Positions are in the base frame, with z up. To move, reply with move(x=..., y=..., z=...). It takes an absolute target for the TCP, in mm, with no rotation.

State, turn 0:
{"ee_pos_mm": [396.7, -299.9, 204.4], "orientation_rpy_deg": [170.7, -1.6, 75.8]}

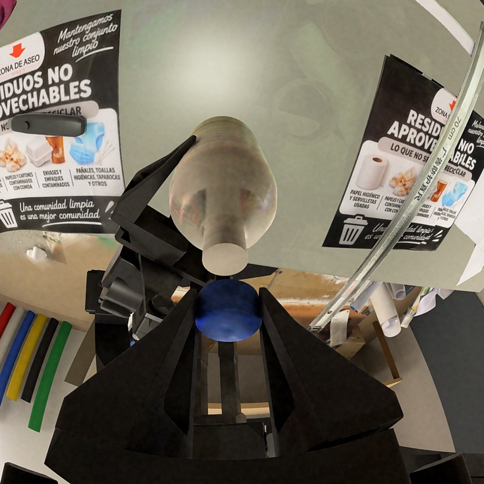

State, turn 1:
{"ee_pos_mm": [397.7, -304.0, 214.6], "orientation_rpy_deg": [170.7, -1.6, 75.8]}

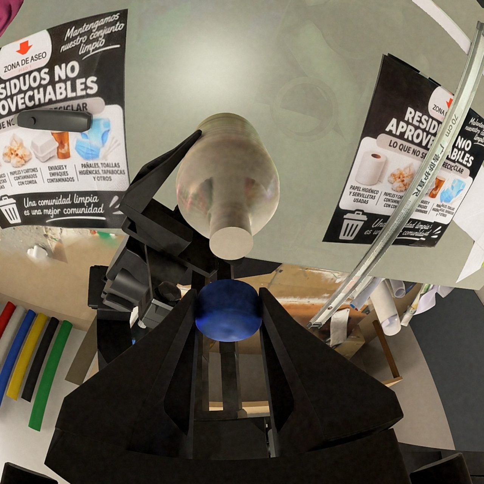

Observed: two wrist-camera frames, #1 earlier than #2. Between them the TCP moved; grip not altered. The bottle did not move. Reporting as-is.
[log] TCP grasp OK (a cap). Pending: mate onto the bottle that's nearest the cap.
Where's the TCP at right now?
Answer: [397.7, -304.0, 214.6]
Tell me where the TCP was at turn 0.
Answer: [396.7, -299.9, 204.4]
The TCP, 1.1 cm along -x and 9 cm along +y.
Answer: move(x=386.7, y=-214.0, z=214.6)
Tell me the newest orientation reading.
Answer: [170.7, -1.6, 75.8]
